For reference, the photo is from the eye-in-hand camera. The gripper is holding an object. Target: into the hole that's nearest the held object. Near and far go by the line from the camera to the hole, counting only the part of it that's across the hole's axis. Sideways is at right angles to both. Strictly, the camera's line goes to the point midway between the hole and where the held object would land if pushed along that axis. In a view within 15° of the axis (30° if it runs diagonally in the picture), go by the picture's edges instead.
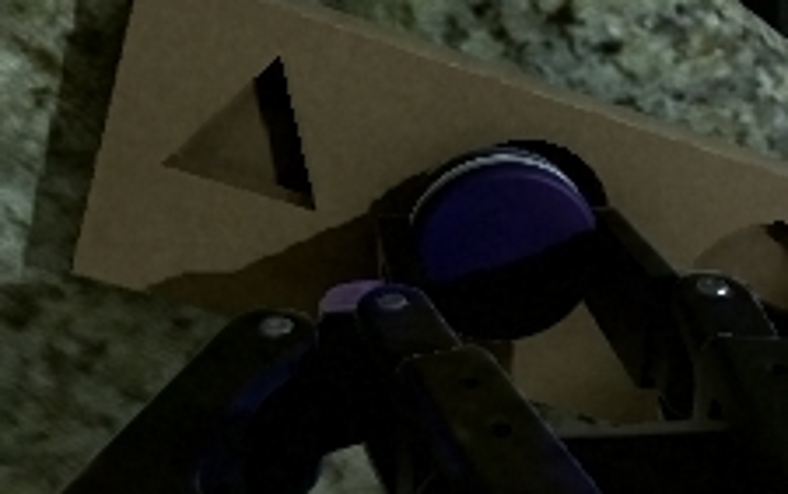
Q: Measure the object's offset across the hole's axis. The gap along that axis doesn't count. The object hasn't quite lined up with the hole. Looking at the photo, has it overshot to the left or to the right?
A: It has overshot to the left.
